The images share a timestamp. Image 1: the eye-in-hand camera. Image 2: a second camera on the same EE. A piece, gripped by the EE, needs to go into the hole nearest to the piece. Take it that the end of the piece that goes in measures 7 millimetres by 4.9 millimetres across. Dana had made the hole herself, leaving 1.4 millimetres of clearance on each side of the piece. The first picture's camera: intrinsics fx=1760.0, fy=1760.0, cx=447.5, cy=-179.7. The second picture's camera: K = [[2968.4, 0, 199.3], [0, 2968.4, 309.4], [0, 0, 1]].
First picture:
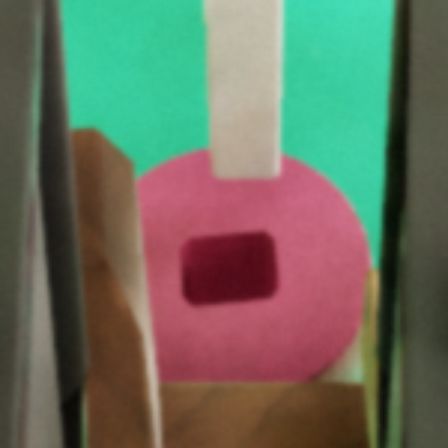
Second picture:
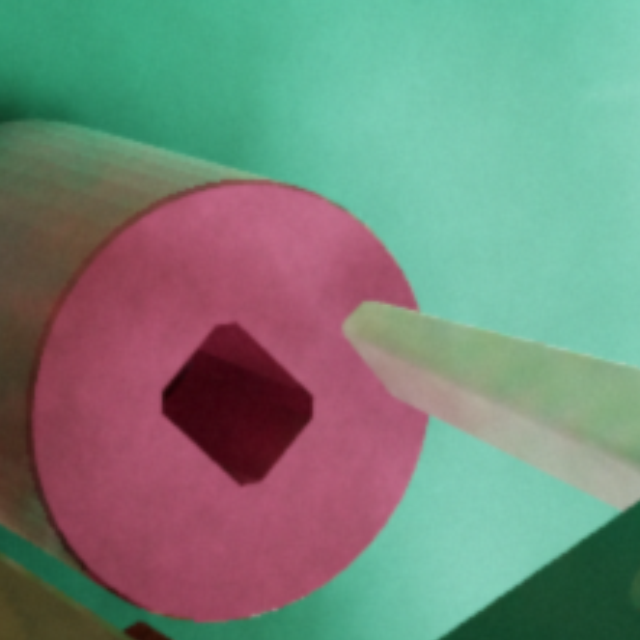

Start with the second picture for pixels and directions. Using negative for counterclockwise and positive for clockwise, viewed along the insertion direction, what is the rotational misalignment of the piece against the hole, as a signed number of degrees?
+6°
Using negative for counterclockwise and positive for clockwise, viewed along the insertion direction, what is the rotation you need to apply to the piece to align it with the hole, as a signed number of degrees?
-6°
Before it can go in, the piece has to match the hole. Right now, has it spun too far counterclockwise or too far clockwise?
clockwise
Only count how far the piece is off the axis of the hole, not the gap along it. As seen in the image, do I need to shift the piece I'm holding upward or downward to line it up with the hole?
downward
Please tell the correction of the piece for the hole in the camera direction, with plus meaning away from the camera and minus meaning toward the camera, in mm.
-5 mm
